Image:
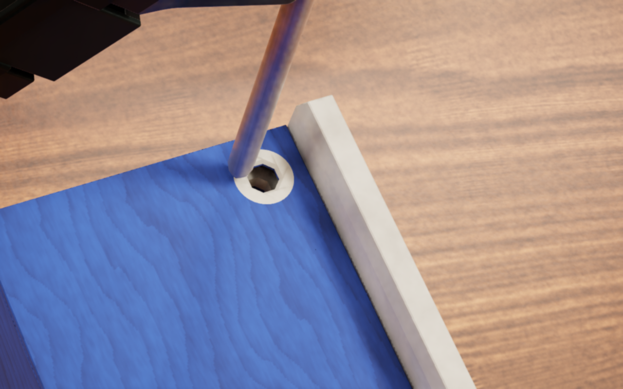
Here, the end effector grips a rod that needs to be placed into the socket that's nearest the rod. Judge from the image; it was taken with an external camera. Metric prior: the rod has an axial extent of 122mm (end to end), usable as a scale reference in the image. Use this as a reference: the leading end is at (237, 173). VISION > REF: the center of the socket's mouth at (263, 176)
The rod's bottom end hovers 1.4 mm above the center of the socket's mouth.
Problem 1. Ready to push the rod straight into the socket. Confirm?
Not yet. Move the rod 7.4 mm to the right and 3.3 mm away from the viewer. Then push it straight in.
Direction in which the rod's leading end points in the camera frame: [-0.20, 0.45, 0.87]
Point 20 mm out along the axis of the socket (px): (277, 143)
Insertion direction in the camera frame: [-0.22, 0.45, 0.86]
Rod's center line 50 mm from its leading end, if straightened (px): (271, 87)
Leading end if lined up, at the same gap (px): (264, 174)
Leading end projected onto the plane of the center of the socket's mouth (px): (236, 176)
